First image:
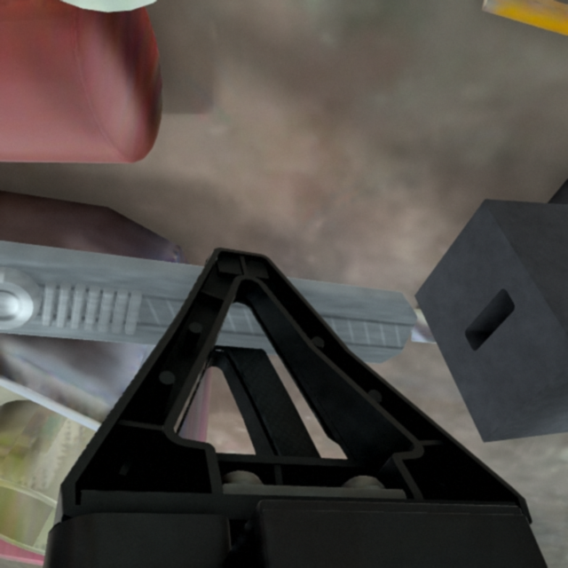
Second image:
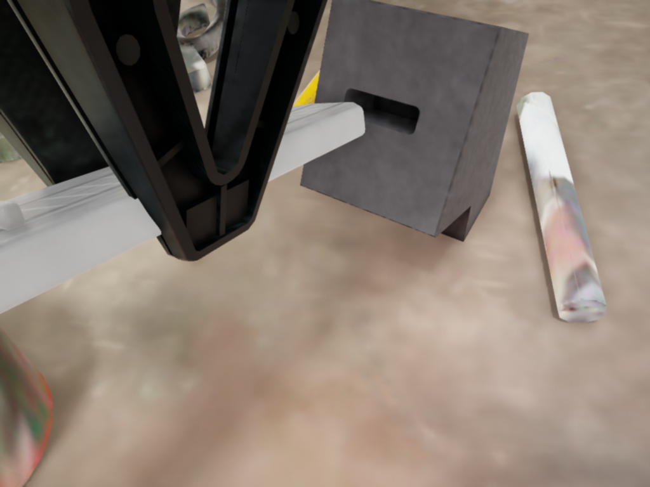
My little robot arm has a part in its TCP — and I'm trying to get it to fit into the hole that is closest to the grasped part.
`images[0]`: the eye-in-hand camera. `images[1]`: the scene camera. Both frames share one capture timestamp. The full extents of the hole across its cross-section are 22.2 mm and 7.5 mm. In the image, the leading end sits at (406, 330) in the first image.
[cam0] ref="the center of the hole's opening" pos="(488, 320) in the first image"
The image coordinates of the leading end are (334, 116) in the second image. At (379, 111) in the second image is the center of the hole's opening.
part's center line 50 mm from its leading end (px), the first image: (228, 310)
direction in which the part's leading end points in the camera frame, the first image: [0.93, 0.12, 0.34]
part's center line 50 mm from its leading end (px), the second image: (158, 186)
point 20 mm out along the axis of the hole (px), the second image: (345, 118)
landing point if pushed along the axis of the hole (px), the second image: (384, 106)
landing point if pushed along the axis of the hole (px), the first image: (488, 327)
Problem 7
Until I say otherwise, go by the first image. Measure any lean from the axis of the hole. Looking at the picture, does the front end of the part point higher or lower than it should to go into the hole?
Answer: lower
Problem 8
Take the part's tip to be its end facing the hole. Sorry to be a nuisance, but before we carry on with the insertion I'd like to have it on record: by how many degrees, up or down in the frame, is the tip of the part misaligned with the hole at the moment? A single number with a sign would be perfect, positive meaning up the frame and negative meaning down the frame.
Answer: -7°
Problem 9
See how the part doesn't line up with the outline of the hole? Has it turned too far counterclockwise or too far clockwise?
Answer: counterclockwise
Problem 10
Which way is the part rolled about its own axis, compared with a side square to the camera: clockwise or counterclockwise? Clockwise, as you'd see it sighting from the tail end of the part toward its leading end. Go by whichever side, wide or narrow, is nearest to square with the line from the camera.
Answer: clockwise
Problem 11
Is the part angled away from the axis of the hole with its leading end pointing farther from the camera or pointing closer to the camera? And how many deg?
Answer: closer, 3°
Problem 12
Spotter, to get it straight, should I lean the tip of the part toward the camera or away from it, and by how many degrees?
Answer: Away from the camera, 3°
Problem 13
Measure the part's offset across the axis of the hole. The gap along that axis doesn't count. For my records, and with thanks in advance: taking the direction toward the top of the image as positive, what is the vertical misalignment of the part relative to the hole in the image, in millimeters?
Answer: -2.0 mm
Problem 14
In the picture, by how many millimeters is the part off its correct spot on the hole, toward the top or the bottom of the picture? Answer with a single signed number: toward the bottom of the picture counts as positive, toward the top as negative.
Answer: +2.0 mm
